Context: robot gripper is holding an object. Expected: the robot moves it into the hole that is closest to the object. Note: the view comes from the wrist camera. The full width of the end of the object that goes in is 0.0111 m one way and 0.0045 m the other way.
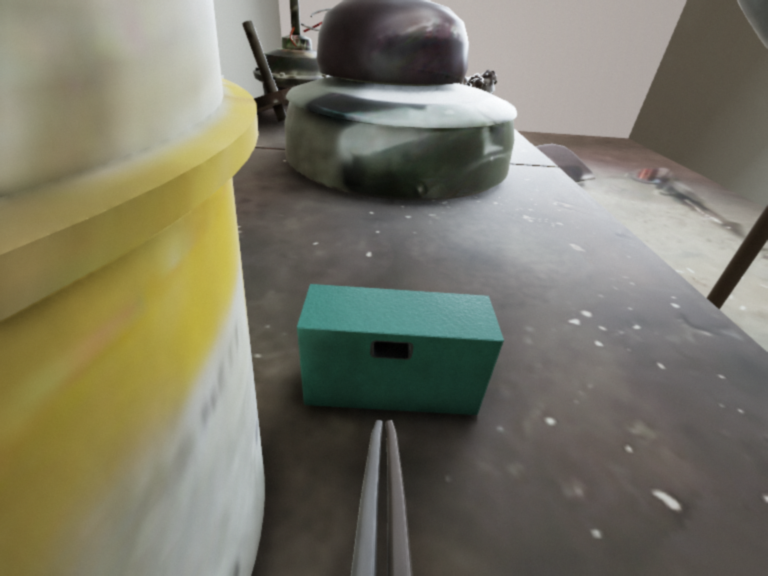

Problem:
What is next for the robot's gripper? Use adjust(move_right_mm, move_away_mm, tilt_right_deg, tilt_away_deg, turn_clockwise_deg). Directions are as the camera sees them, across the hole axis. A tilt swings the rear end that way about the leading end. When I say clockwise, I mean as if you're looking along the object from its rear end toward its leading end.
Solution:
adjust(2.4, 1.3, -1, -1, 3)
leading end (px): [384, 421]
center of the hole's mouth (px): [391, 350]
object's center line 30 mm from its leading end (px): [383, 521]
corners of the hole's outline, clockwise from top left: [373, 341], [411, 343], [409, 358], [372, 356]
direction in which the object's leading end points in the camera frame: [0.01, -0.60, 0.80]
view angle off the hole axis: 45.3 degrees
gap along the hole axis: 34 mm
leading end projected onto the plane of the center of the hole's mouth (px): [385, 347]
